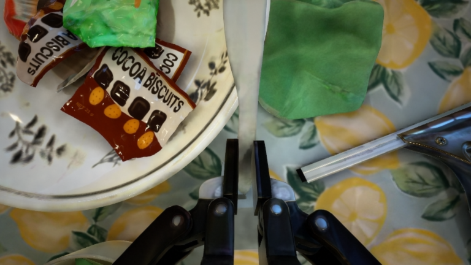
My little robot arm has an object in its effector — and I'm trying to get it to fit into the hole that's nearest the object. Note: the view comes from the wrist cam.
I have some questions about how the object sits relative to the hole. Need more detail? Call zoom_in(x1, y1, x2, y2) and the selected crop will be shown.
zoom_in(170, 130, 270, 230)
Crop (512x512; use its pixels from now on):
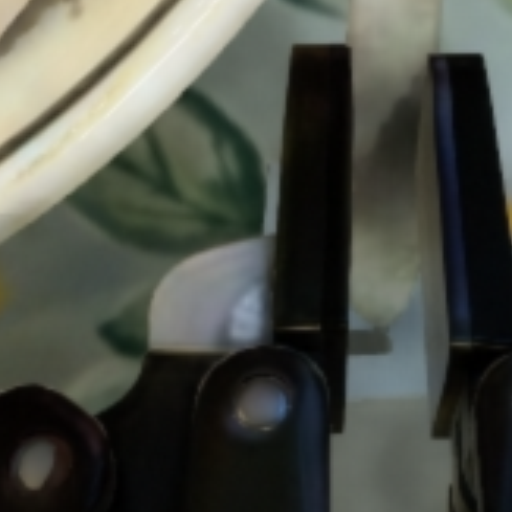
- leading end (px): (381, 324)
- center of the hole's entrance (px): (340, 343)
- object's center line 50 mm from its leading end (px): (386, 90)
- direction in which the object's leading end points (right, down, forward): [0.02, 0.74, 0.67]
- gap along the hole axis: 0 mm
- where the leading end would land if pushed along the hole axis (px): (381, 325)
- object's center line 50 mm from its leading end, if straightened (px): (355, 46)
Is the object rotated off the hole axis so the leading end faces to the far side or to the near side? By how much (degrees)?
far side, 10 degrees
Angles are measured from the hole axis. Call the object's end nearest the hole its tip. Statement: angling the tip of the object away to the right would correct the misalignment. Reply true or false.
true
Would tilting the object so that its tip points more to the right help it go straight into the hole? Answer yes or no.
yes
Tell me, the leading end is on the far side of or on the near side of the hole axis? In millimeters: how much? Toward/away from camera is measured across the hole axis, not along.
far side, 3 mm
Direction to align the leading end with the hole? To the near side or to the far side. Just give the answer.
near side
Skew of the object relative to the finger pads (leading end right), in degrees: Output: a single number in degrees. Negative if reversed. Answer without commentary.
2
